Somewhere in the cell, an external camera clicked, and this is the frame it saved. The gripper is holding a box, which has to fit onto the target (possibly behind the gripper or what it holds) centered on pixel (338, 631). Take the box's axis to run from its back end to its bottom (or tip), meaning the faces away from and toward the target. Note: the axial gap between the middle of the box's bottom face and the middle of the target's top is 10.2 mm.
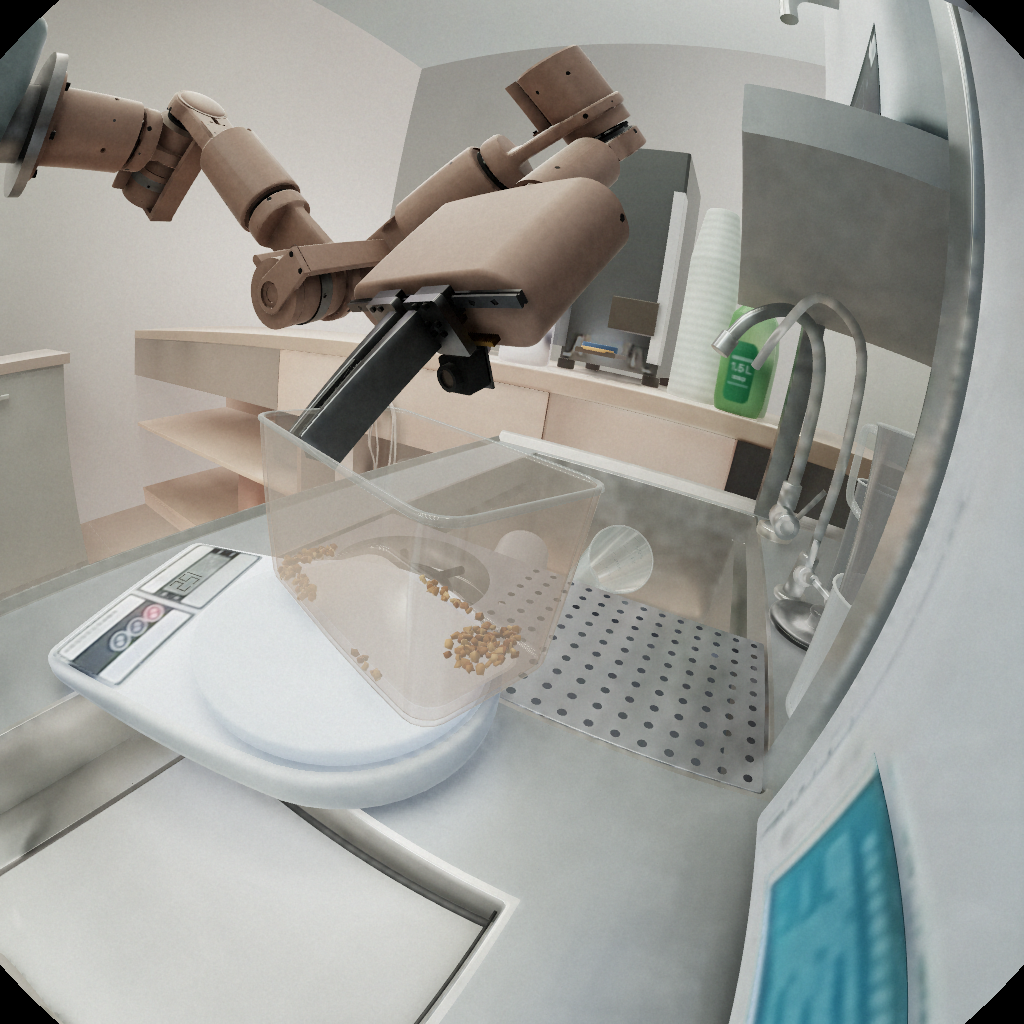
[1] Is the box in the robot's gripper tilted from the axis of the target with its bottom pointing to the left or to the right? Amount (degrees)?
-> 1° left
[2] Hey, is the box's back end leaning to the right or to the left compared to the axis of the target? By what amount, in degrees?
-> 1° right
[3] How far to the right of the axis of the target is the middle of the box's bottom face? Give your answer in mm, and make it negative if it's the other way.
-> 25.4
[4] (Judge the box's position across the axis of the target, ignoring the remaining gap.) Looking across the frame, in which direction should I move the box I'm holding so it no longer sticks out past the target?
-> To the left.
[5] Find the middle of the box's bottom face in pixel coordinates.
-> [392, 615]
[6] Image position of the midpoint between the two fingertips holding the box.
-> [311, 450]
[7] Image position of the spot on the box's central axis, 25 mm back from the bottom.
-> [395, 567]
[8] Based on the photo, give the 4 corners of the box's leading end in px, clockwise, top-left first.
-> [268, 569], [379, 543], [551, 663], [420, 739]
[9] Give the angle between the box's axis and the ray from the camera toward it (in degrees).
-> 55
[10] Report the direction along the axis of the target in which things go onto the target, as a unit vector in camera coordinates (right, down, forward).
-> [-0.15, 0.92, 0.36]
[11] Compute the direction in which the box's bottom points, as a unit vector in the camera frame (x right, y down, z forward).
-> [-0.16, 0.92, 0.35]
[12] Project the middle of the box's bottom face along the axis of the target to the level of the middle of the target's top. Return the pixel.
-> [392, 633]
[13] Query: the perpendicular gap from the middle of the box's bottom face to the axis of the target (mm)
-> 25.4
